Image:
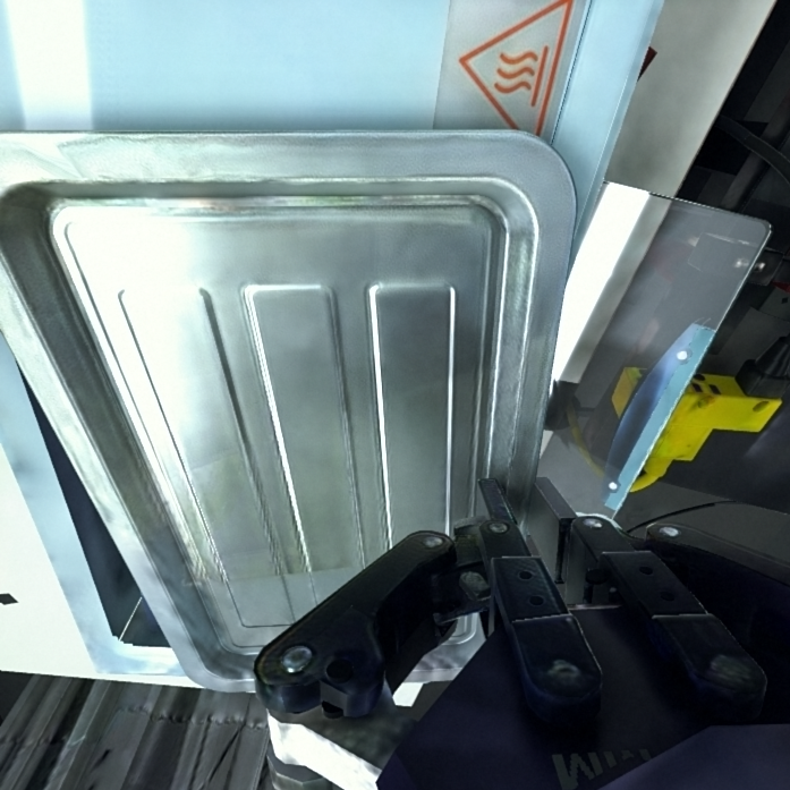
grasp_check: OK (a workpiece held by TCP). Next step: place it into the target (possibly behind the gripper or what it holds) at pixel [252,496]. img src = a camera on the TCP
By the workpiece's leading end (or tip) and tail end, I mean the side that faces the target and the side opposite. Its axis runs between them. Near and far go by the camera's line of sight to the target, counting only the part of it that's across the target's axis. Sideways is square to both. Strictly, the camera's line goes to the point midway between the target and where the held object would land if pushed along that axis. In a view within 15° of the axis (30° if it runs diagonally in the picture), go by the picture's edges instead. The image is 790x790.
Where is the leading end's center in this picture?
(326, 491)
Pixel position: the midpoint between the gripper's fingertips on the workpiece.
(511, 503)
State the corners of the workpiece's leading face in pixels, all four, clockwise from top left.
(24, 192), (516, 189), (476, 641), (225, 653)
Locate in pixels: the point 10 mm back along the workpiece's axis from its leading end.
(322, 510)
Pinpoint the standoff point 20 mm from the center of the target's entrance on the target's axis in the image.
(237, 534)
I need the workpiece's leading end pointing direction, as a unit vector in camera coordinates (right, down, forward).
[-0.06, -0.56, 0.82]
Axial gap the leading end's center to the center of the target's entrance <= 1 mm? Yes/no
no
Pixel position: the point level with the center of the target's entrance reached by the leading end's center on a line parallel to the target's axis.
(328, 482)
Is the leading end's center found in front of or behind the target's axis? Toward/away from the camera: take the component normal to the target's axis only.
in front
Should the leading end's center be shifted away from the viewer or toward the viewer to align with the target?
away
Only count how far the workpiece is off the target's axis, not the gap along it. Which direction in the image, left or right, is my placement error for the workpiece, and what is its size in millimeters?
Right, 26 mm
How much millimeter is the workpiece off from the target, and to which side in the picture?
26 mm to the right
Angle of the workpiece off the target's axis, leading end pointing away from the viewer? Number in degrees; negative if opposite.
+1
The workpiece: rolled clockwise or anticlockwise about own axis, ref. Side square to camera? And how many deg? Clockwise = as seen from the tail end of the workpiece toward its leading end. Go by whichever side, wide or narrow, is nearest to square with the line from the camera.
anticlockwise, 15°
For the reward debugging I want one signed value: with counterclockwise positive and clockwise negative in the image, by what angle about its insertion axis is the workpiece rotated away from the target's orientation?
10°
